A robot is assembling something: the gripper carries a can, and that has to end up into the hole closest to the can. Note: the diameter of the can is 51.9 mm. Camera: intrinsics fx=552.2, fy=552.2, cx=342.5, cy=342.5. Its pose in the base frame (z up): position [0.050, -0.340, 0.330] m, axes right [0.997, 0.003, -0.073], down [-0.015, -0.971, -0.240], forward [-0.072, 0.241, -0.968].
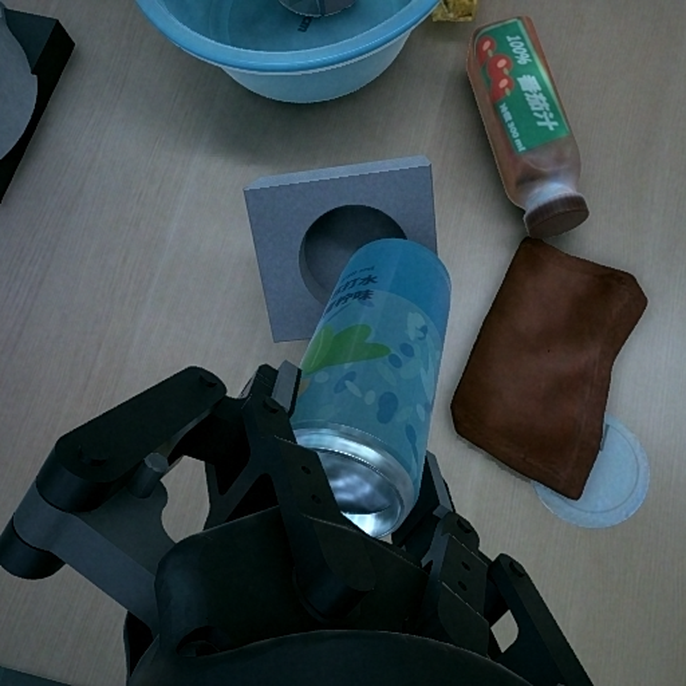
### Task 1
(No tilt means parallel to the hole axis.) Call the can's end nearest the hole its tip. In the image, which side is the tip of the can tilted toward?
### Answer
Right
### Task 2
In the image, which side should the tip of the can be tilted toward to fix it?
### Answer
Left
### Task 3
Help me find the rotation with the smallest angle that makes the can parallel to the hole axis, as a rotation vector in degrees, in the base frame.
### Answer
[-15, 9, 7]
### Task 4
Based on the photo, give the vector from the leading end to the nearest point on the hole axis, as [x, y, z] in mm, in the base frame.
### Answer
[-20.1, 6.1, 4.6]
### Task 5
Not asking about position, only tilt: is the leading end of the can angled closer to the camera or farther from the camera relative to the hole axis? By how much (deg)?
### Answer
closer, 16 degrees
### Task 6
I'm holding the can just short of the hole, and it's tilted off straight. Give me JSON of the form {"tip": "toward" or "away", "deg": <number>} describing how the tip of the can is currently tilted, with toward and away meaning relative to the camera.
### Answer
{"tip": "toward", "deg": 16}
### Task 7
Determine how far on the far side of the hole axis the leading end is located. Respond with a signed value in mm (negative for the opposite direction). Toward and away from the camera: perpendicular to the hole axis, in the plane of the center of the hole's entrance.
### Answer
+6.8
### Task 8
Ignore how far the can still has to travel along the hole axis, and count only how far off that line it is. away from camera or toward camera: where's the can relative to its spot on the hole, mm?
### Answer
away from camera, 6.8 mm
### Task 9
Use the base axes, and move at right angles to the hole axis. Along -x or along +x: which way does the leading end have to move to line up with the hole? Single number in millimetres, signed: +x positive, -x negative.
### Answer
-20.1
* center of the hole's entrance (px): (354, 262)
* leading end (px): (396, 286)
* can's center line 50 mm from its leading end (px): (375, 354)
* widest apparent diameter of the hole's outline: 113 px
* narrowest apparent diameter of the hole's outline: 110 px
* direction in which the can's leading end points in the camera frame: [0.24, -0.62, 0.75]
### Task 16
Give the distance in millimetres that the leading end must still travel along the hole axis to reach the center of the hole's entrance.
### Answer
Can't tell exactly at this size: about 10 to 39 mm. A closer look would settle it.
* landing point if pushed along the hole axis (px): (395, 275)
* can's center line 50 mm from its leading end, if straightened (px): (400, 325)
